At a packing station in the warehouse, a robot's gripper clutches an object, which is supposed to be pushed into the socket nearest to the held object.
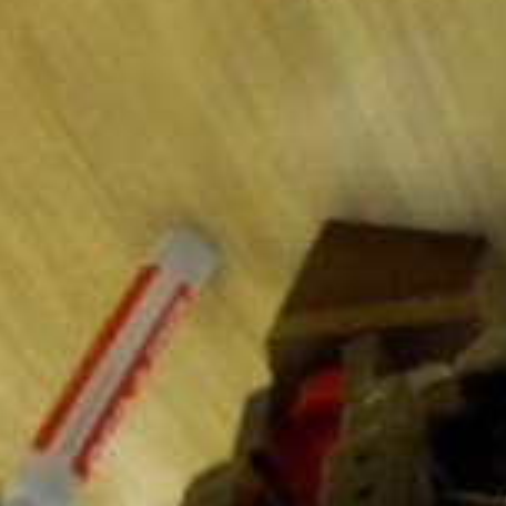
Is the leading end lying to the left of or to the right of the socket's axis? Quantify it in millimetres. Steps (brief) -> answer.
Leading end at (335, 400), socket at (337, 398)
Gap along the axis ≈ 1.2 mm
Pushed straight in, it lands at (335, 398)
Its miss has a component of 1.6 px to the left
Scale that way ≈ 4.67 px/mm
Offset = 1.6 / 4.67 = 0.3 mm
Answer: 0.3 mm left

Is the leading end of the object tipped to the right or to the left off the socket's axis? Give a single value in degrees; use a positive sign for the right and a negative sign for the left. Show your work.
Leading end at (335, 400)
20 mm back along its center line: (336, 439)
If it were straight, that would be at (330, 438)
The difference has a component of 6.1 px to the right
At about 5.26 px/mm, that's 6.1 / 5.26 = 1.2 mm
Its back end leans asin(1.2 / 20) = 3° that way, so its leading end points to the left
Answer: -3

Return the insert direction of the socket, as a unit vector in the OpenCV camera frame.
[-0.09, -0.18, 0.98]
